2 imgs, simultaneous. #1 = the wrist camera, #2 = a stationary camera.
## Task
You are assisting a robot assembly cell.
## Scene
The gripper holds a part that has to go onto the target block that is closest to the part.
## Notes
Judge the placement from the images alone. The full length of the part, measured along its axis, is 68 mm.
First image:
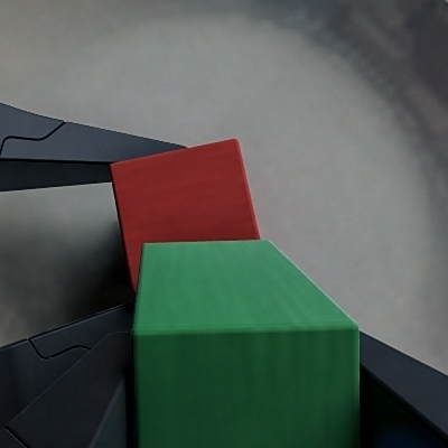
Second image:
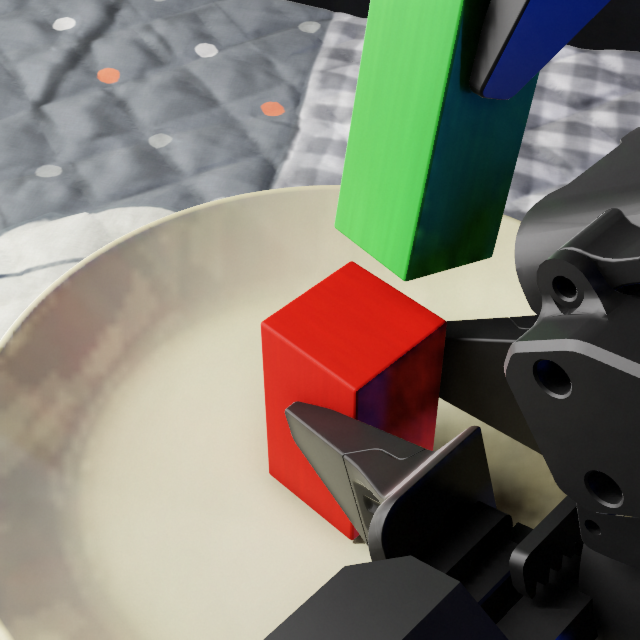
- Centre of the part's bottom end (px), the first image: [207, 305]
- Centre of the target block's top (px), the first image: [185, 215]
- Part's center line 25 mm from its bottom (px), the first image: [217, 338]
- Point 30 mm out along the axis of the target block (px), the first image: [177, 200]
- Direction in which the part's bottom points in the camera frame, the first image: [-0.01, -0.07, 1.00]
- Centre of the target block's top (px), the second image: [353, 320]
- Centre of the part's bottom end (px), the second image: [412, 243]
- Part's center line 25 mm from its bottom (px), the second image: [432, 148]
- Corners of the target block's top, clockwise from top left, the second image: [257, 320], [351, 257], [449, 320], [356, 392]
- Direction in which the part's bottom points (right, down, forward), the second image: [-0.13, 0.83, 0.54]
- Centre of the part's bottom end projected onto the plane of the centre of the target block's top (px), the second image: [409, 275]
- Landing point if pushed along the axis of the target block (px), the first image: [208, 304]

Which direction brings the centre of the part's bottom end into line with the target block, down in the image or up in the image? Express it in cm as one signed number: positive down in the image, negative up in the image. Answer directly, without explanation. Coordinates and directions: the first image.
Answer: -2.1

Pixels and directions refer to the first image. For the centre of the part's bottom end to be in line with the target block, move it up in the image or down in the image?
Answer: Up

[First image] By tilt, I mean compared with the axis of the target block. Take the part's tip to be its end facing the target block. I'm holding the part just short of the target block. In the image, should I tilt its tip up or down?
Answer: Down

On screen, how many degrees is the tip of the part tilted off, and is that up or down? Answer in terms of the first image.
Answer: 12°, up

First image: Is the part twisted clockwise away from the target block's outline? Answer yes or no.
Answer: Yes

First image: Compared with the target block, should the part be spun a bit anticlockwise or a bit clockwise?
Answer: anticlockwise

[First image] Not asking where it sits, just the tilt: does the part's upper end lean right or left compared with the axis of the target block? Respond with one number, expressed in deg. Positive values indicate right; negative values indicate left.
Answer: +5
